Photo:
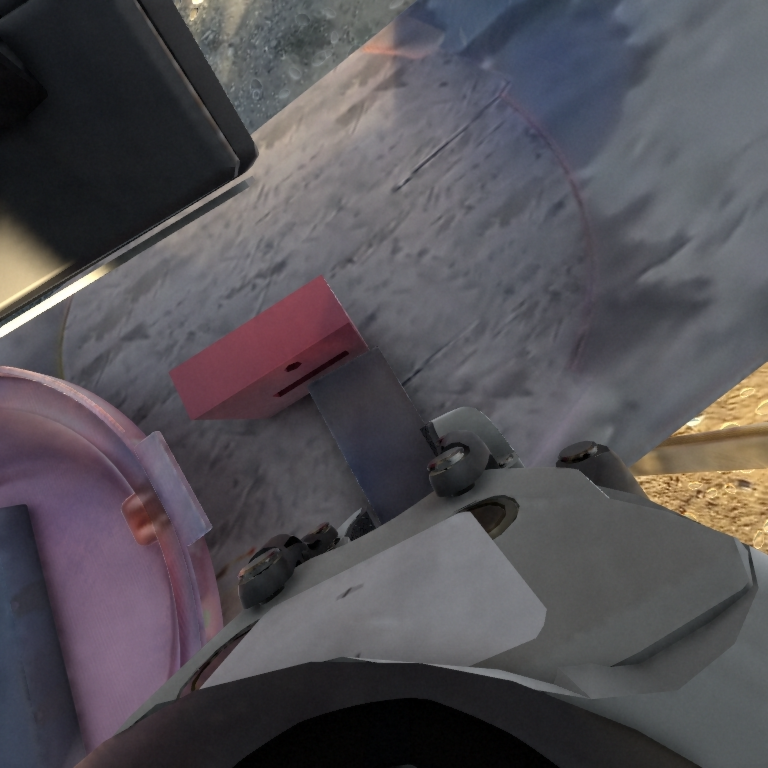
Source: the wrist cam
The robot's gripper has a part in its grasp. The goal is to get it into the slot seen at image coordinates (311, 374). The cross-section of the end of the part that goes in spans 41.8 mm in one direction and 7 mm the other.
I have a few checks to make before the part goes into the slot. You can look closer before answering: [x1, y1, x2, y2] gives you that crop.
[240, 280, 520, 560]
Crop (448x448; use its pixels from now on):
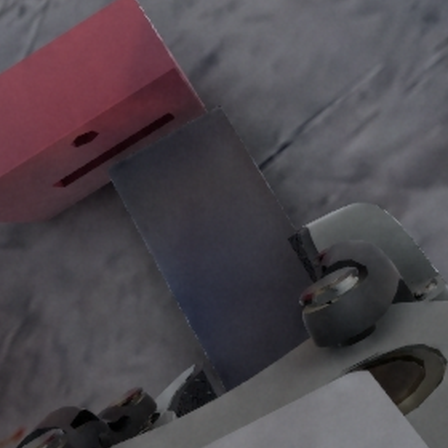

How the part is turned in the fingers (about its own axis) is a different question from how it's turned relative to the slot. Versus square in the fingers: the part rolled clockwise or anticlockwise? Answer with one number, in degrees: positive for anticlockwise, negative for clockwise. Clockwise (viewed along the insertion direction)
-3

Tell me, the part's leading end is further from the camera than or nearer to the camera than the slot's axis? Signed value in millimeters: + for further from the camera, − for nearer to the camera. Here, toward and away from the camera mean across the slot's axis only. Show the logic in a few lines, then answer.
Leading end at (163, 136), slot at (114, 151)
Gap along the axis ≈ 3.1 mm
Pushed straight in, it lands at (158, 128)
Its miss has a component of 1.5 px further from the camera
Scale that way ≈ 0.98 px/mm
Offset = 1.5 / 0.98 = 1.5 mm
So: 1.5
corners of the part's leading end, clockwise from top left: (104, 167), (218, 101), (220, 107), (111, 170)
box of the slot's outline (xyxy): [50, 111, 175, 188]
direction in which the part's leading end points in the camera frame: [-0.50, -0.85, 0.14]
